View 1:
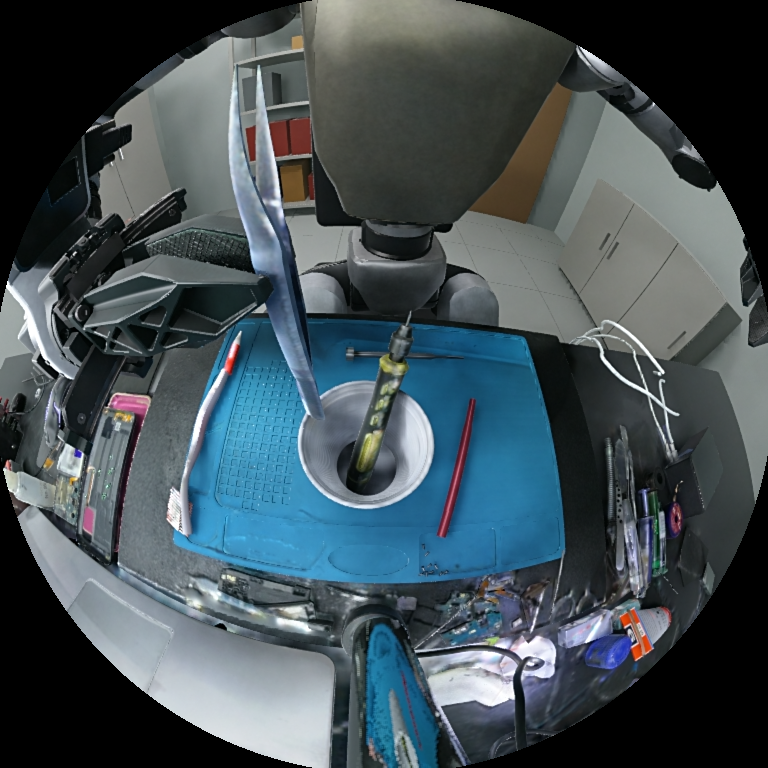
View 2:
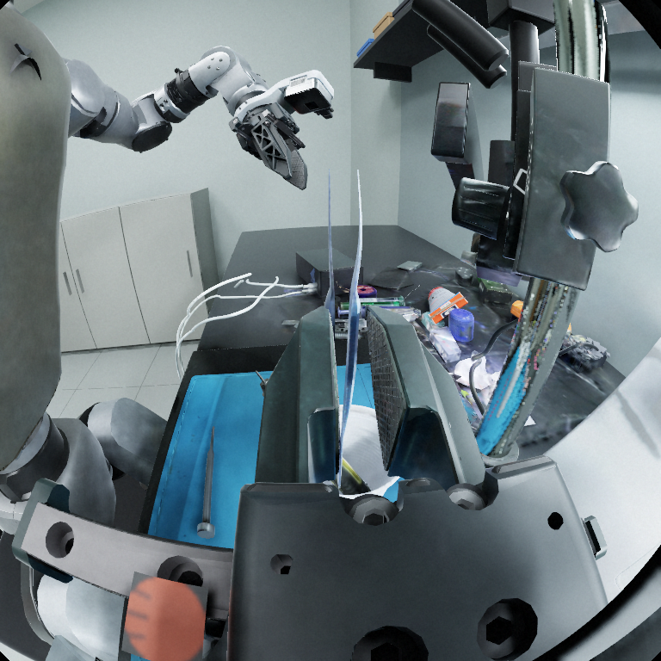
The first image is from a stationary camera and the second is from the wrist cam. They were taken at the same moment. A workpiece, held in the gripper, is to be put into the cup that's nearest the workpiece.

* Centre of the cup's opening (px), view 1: [366, 438]
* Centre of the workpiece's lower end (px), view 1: [317, 418]
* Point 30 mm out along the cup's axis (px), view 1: [366, 415]
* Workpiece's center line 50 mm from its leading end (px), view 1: [299, 364]
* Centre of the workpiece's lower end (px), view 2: [339, 482]
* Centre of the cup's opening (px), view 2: [347, 445]
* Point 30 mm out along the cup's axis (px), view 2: [349, 407]
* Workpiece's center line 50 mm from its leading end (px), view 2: [341, 412]
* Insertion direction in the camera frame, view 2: [0.01, 0.87, 0.49]
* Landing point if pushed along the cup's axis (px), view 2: [339, 484]
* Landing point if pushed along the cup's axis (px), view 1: [318, 419]

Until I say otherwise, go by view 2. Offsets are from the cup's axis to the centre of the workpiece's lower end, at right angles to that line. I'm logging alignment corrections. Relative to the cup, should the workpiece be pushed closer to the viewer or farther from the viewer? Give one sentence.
It should be pushed farther from the viewer.

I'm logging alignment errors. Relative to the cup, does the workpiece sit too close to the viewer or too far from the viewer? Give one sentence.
It sits too close to the viewer.

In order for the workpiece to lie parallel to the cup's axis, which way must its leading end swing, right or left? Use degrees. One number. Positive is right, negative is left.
0

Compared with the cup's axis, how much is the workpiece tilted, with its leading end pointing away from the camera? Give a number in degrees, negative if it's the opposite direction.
-1
